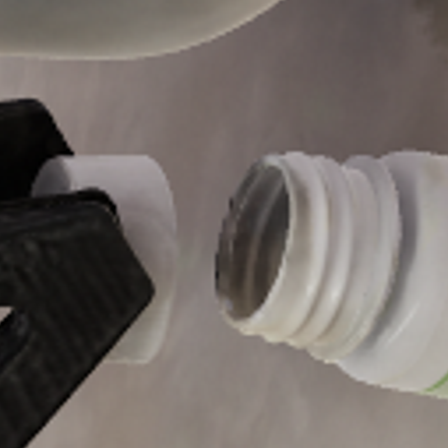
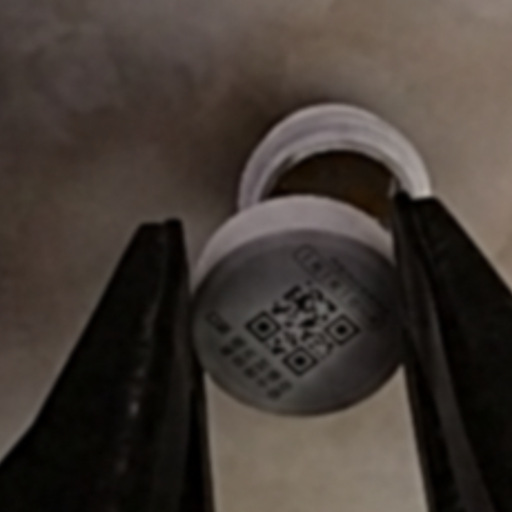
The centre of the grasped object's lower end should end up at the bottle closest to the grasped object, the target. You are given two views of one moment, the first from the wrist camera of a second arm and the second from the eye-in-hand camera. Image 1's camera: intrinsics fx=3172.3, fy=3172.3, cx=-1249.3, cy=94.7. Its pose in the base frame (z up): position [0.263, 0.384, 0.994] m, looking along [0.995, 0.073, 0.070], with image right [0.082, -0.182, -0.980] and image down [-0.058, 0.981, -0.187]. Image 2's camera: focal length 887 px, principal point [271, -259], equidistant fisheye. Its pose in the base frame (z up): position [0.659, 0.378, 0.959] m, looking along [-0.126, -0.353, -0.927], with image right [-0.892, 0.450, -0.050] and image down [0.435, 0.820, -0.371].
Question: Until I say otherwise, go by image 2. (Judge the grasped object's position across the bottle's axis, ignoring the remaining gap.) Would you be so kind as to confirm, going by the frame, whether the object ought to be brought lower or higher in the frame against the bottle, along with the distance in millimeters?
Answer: Higher, 8.0 mm
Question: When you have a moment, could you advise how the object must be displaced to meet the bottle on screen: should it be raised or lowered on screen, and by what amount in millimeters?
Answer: Raised, 8.0 mm
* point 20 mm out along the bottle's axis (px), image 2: [342, 246]
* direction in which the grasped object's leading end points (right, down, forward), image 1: [0.99, 0.03, -0.12]
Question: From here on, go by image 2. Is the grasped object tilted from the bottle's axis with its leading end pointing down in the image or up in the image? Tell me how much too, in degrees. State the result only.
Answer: up, 9°
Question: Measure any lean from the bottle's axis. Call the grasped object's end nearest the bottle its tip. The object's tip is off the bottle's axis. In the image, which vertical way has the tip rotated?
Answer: Up
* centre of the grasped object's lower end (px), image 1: [144, 260]
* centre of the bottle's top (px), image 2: [338, 219]
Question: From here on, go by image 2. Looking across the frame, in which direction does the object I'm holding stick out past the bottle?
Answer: To the left.
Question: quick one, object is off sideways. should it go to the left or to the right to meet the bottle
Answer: to the right
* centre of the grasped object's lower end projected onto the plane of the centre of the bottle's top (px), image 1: [219, 274]
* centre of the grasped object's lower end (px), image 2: [300, 291]
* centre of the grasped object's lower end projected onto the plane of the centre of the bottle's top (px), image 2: [301, 275]
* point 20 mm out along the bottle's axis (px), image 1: [88, 211]
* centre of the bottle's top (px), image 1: [252, 242]
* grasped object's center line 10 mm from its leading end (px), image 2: [302, 324]
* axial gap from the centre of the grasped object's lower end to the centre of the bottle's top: 9.4 mm
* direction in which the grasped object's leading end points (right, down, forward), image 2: [0.01, 0.22, 0.98]
